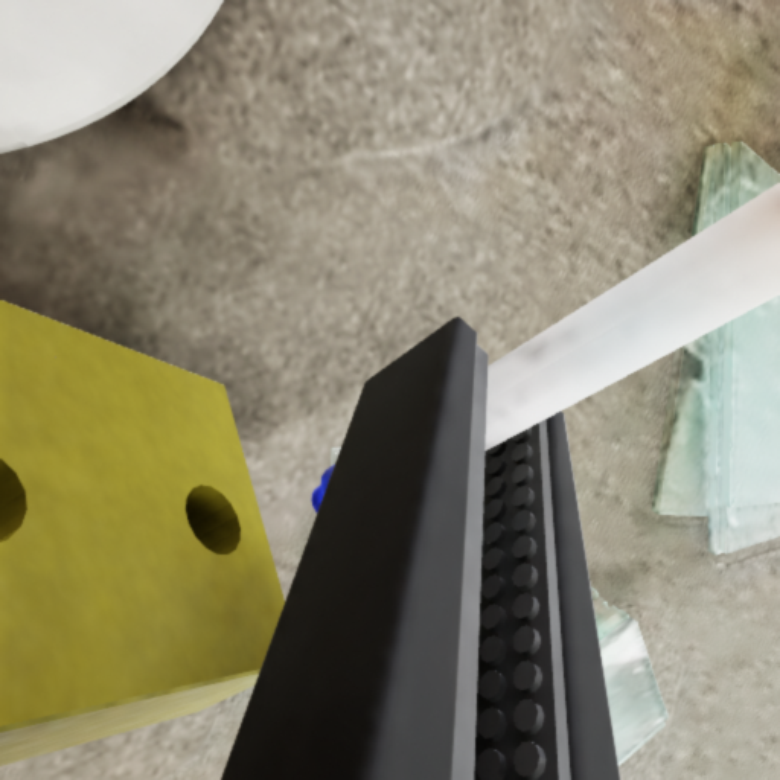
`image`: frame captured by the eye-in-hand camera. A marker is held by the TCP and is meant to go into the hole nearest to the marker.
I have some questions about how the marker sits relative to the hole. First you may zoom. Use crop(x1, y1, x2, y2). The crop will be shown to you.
crop(180, 470, 430, 720)
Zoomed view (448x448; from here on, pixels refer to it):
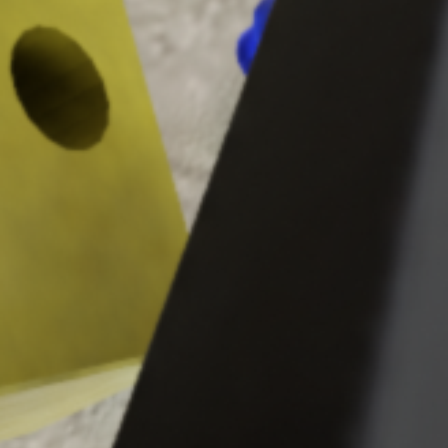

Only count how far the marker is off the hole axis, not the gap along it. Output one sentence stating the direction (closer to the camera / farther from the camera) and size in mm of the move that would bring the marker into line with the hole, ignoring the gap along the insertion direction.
Move it 4.9 mm closer to the camera.

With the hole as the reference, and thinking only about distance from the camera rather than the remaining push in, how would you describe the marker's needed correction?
Closer to the camera

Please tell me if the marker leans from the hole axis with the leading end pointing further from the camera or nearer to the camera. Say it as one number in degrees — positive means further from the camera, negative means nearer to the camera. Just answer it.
17.7

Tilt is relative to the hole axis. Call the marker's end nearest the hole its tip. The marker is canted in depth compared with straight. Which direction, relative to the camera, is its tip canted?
Away from the camera

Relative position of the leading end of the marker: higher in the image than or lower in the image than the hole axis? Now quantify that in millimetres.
Lower, 7.7 mm
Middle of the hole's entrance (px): (61, 86)
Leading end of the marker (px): (260, 57)
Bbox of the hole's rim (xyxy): [10, 26, 109, 150]
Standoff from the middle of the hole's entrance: 19.6 mm
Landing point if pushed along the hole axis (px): (119, 135)
